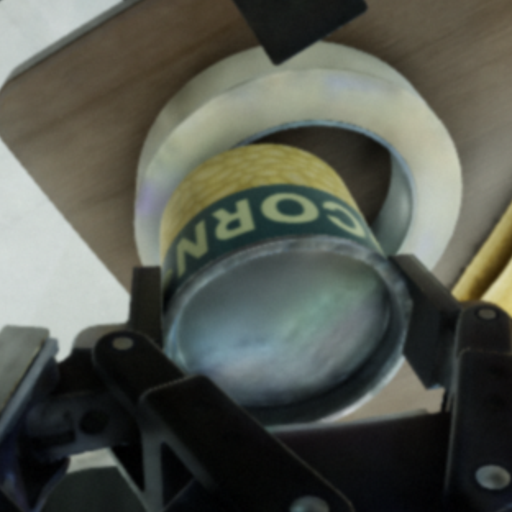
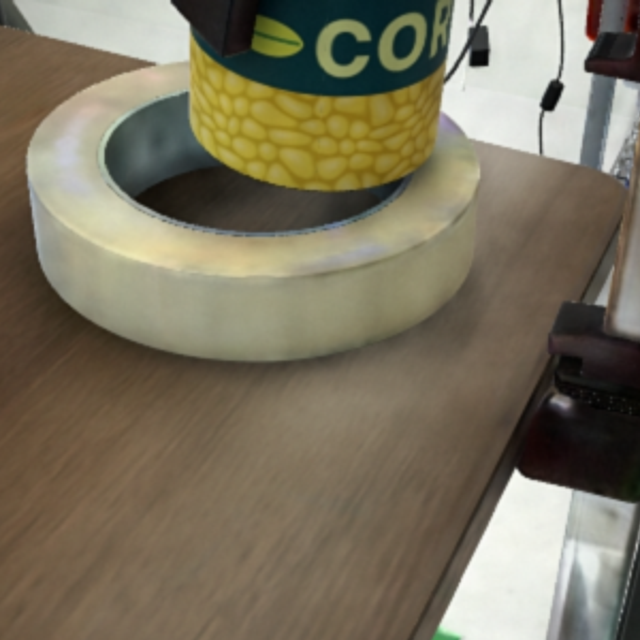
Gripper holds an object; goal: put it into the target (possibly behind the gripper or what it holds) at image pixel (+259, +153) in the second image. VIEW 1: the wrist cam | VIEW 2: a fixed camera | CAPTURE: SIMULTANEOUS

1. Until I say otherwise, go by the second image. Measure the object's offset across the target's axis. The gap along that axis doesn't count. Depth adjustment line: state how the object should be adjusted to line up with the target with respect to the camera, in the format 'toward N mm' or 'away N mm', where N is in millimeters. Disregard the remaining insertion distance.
toward 8.2 mm
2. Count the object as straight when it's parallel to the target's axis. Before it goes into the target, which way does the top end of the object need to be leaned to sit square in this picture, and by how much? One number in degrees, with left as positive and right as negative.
2°
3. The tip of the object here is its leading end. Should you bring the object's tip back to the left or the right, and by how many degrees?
The right, 2°
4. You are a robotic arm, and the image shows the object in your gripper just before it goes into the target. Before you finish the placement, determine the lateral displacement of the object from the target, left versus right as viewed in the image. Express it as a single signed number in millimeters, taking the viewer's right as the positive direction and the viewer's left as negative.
+14.2 mm
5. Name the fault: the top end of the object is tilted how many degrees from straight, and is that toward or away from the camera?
4 degrees toward the camera
